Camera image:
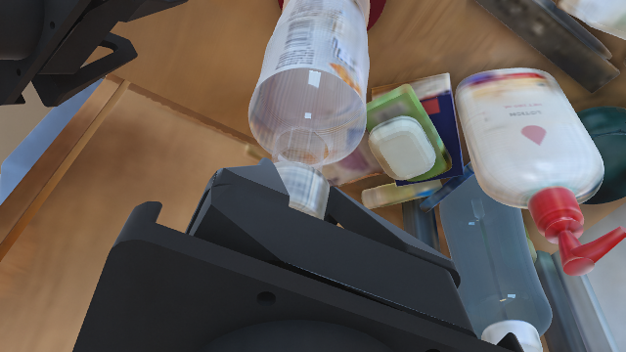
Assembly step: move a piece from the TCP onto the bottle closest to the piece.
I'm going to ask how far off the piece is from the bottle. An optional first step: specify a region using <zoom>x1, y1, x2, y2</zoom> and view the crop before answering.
<zoom>240, 140, 340, 240</zoom>
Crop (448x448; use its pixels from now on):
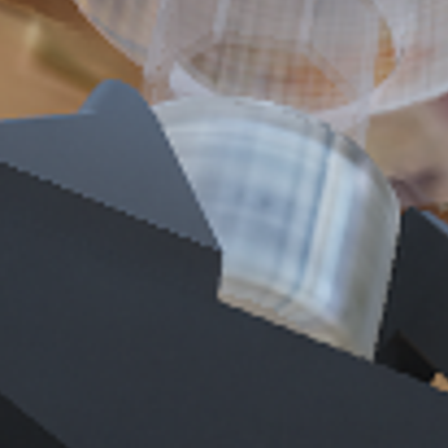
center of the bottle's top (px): (253, 125)
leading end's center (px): (251, 180)
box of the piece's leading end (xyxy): [112, 90, 391, 261]
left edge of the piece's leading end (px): (111, 150)
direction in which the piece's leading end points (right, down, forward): [0.16, -0.80, 0.58]
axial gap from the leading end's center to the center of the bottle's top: 8.7 mm
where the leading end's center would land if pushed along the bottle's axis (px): (261, 121)
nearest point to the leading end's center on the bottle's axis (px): (242, 184)
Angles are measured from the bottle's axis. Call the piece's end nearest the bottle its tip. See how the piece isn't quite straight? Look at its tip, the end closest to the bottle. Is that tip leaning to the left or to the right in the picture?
Right
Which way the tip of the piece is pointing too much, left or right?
It points too much to the right.
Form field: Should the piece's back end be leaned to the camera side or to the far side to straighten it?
The back end should be leaned 13° to the camera side.
